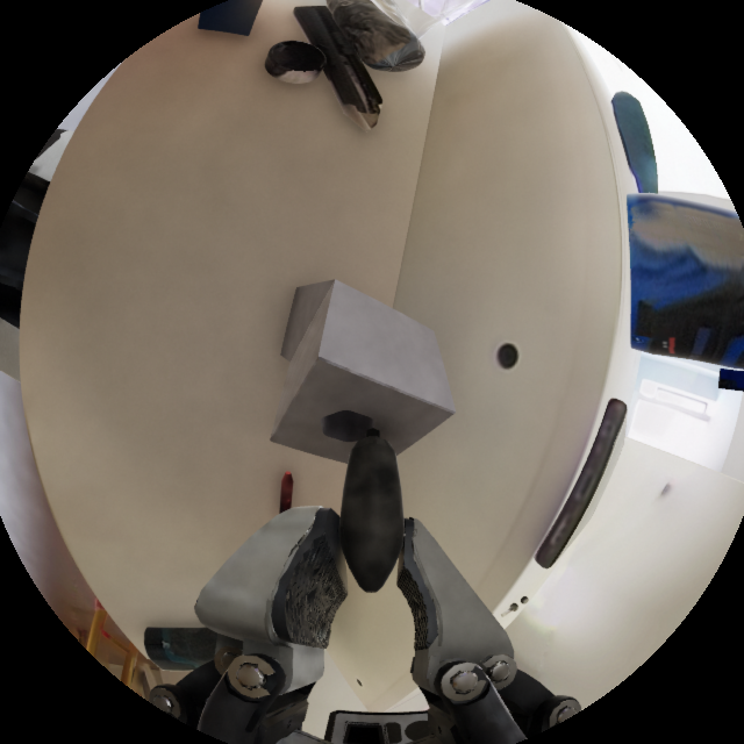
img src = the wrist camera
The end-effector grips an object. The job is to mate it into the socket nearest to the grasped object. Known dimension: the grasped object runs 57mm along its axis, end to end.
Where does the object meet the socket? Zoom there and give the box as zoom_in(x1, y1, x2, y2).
zoom_in(200, 360, 490, 650)
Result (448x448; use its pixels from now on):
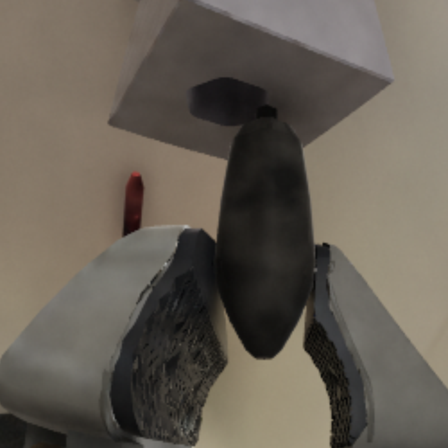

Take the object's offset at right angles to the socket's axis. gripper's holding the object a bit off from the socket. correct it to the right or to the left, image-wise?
to the left

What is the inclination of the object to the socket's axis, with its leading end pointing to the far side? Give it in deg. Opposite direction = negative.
10

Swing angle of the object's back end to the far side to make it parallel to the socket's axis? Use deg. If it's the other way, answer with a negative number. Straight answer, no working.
10

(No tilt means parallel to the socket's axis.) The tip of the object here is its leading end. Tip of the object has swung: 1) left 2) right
2

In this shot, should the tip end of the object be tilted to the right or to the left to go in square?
It should be tilted to the left.

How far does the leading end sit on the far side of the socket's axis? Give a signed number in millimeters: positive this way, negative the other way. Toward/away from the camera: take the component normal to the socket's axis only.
2.1

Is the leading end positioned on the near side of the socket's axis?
No
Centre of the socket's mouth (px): x=227, y=104
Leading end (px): x=266, y=112
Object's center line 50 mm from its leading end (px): x=264, y=320
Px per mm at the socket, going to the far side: 2.3
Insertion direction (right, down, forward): [-0.01, -0.71, 0.70]
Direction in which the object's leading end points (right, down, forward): [0.01, -0.57, 0.82]

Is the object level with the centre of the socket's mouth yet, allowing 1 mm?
Yes
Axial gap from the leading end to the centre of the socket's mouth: 0.9 mm
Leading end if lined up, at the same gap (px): x=227, y=107
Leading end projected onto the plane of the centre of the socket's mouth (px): x=266, y=109
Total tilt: 10 degrees
